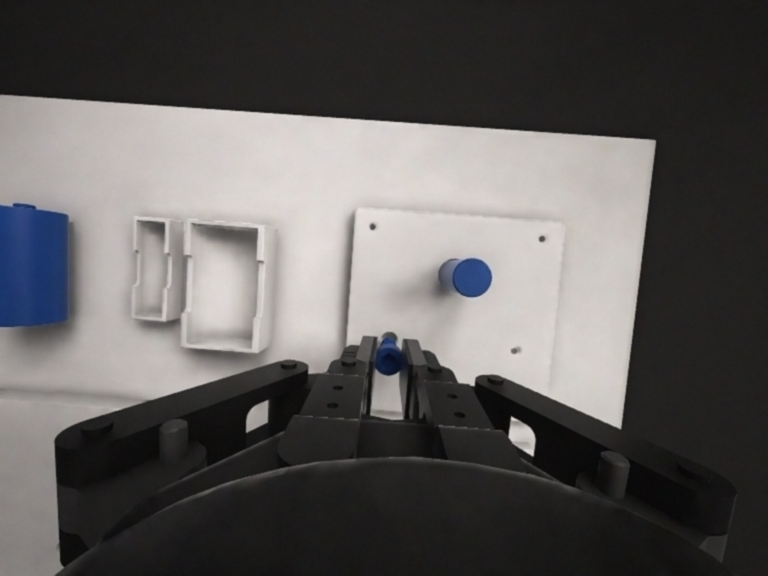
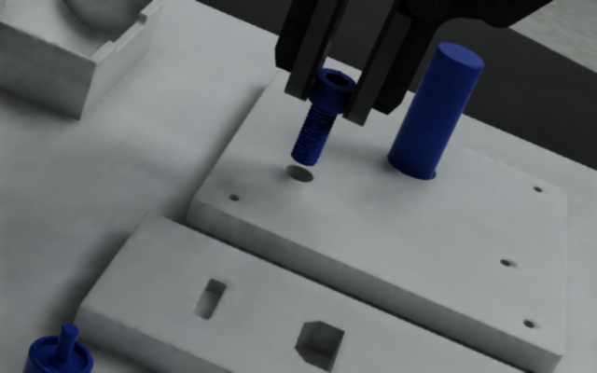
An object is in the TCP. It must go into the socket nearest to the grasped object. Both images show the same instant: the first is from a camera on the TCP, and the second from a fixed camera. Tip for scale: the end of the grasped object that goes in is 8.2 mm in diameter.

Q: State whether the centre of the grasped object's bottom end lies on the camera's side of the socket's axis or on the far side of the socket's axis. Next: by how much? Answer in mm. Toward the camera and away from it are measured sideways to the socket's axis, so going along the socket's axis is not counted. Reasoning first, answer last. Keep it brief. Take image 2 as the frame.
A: Image 2: leading end at (303, 159), socket at (299, 173)
Image 1: leading end at (388, 345), socket at (389, 340)
Let g be the gap along the axis, d the offset away from image 2's camera, and s the offset to the right in image 2
s ≈ -0.4 mm
In image 2 it looks 4.4 mm out along the axis: 0.89 g + 0.45 d = 4.4
In image 1 it looks 2.8 mm out along the axis: 0.21 g - 0.98 d + 0.03 s = 2.8
Solving: g = 5.8 mm, d = -1.6 mm
So: camera's side, 1.6 mm
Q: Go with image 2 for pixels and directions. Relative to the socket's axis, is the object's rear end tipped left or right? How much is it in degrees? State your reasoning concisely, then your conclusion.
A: Leading end at (303, 159)
20 mm back along its center line: (327, 103)
If it were straight, that would be at (326, 102)
The difference has a component of 0.8 px right
At about 3.42 px/mm, that's 0.8 / 3.42 = 0.2 mm
Its rear end leans asin(0.2 / 20) = 1° that way, so its leading end points left
So: right, 1°
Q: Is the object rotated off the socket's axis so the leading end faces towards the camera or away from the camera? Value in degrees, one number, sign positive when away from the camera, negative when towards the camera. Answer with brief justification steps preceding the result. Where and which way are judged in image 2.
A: Leading end at (303, 159)
20 mm back along its center line: (327, 103)
If it were straight, that would be at (326, 102)
The difference has a component of 0.8 px towards the camera
At about 1.36 px/mm, that's 0.8 / 1.36 = 0.6 mm
Its rear end leans asin(0.6 / 20) = 2° that way, so its leading end points away from the camera
So: 2
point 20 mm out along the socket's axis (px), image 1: (389, 349)
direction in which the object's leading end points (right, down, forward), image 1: [0.01, -0.09, 1.00]
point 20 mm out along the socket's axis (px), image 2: (321, 117)
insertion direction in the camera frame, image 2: [-0.34, 0.82, 0.46]
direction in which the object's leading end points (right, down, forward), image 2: [-0.34, 0.80, 0.49]
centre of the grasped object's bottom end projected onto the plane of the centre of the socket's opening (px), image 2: (296, 174)
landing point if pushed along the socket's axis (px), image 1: (388, 343)
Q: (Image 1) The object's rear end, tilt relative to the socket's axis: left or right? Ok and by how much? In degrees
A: right, 1°
